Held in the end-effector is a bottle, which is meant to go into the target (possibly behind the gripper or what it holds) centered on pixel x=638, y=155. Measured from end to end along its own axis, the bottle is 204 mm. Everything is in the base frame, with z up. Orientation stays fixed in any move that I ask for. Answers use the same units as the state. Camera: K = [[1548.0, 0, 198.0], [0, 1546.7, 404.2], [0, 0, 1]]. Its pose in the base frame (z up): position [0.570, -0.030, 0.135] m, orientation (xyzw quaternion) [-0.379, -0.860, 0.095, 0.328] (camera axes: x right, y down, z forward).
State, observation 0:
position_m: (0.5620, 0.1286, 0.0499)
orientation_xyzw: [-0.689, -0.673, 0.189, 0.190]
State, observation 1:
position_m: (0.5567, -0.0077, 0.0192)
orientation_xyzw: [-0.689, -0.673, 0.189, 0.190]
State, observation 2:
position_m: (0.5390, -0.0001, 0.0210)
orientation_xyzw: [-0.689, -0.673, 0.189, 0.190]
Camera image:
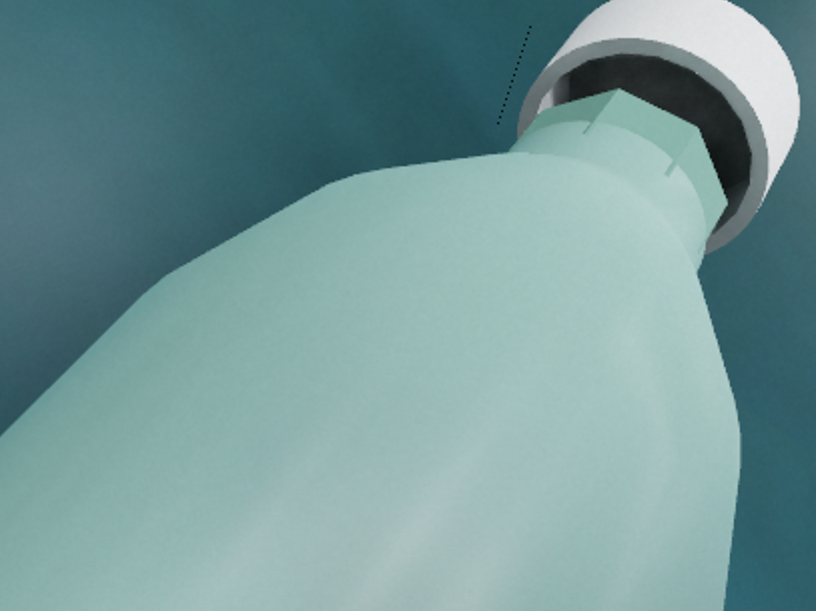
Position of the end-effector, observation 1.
(0.5567, -0.0077, 0.0192)
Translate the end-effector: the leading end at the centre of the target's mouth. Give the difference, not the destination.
(-0.0083, 0.0001, -0.0005)
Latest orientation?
[-0.689, -0.673, 0.189, 0.190]
